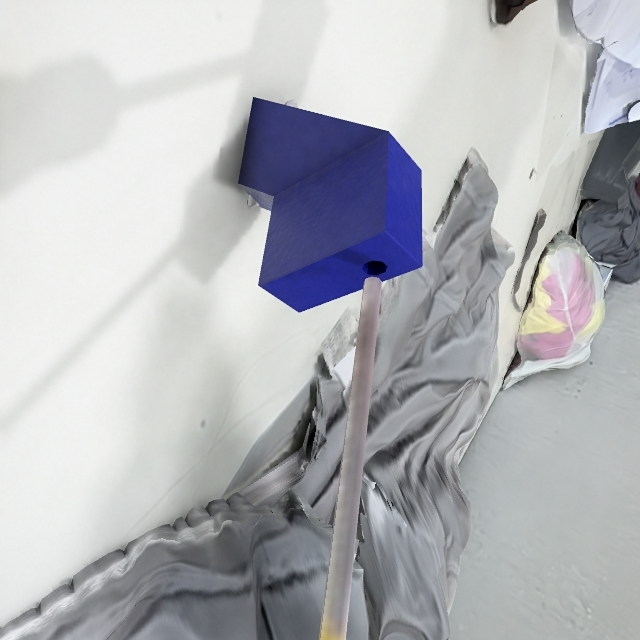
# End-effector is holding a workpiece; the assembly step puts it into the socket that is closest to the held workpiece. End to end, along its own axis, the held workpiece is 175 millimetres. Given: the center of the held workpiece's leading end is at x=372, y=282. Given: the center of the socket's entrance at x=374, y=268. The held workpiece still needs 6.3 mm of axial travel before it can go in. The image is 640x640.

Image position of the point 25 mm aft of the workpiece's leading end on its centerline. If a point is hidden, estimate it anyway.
x=361, y=365
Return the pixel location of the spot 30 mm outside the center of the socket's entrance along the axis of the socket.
x=370, y=368
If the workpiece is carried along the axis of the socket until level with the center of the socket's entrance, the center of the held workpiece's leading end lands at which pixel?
x=373, y=262
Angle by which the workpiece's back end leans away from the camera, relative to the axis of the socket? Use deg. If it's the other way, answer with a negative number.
-5
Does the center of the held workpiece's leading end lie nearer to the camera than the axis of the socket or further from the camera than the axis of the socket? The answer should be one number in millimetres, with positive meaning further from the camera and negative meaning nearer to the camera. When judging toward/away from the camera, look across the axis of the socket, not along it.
-2.3
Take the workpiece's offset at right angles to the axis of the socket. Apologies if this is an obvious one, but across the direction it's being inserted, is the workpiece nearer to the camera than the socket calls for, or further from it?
nearer
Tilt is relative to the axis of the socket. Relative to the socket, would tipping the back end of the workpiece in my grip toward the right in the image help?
Yes
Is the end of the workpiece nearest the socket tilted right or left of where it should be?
right
